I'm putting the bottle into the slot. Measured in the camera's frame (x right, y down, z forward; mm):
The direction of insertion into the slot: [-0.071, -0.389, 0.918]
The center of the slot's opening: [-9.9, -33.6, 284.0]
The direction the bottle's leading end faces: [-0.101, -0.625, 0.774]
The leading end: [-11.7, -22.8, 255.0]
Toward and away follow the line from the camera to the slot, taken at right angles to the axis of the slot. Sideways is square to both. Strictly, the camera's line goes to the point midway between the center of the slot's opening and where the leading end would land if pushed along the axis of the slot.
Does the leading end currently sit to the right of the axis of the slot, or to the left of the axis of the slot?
left
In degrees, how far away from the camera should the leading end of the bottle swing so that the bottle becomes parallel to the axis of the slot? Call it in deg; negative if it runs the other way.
16
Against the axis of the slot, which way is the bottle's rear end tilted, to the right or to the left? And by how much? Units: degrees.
0°
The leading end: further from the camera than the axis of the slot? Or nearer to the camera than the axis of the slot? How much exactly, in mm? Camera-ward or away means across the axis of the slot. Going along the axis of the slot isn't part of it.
nearer, 1.8 mm
